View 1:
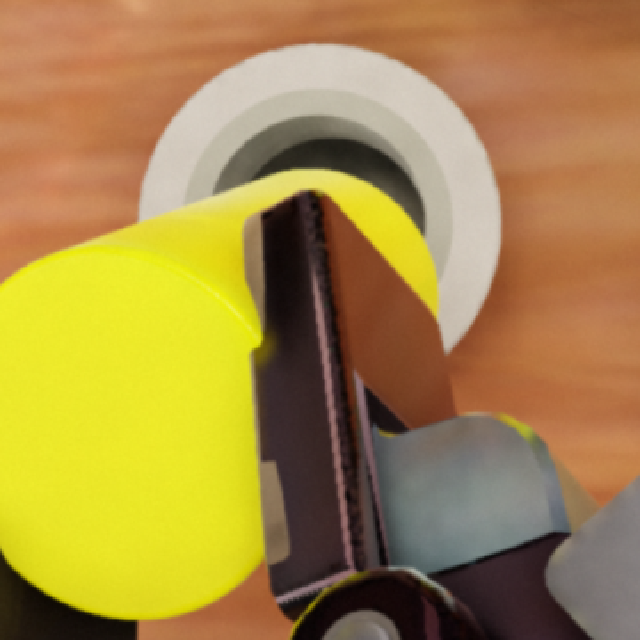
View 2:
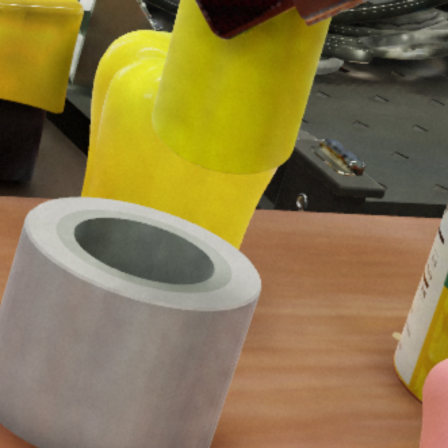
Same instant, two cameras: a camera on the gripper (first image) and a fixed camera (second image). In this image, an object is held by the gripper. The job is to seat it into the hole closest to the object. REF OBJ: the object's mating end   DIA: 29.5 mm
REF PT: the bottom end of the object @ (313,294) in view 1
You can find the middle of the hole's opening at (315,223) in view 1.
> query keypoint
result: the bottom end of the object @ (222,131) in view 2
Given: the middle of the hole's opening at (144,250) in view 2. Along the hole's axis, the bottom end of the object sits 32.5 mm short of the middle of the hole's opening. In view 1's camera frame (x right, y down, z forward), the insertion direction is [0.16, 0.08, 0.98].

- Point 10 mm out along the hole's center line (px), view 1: (308,218)
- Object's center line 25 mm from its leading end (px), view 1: (245,341)
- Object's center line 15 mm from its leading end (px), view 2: (238,70)
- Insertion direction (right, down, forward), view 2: [-0.28, 0.88, 0.39]
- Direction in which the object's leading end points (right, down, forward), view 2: [-0.20, 0.76, 0.62]
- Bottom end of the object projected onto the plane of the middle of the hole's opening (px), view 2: (178,274)
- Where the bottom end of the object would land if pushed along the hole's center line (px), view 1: (335,298)
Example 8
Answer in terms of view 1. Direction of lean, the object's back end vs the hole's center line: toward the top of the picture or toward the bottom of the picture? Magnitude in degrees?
12° down
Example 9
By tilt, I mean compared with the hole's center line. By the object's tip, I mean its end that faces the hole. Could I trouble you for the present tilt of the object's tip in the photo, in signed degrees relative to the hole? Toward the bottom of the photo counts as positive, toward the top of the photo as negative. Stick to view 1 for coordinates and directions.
-12°
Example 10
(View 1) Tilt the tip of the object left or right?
Left
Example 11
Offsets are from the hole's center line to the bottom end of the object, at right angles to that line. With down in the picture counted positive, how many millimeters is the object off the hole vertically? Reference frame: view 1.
10.5 mm
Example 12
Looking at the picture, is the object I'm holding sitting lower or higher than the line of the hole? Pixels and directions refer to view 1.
lower
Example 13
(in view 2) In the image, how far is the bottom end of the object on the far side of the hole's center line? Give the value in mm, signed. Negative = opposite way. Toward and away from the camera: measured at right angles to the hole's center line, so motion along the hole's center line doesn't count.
-7.2
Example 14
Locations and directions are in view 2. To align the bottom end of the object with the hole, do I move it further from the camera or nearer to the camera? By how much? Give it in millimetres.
7.2 mm further
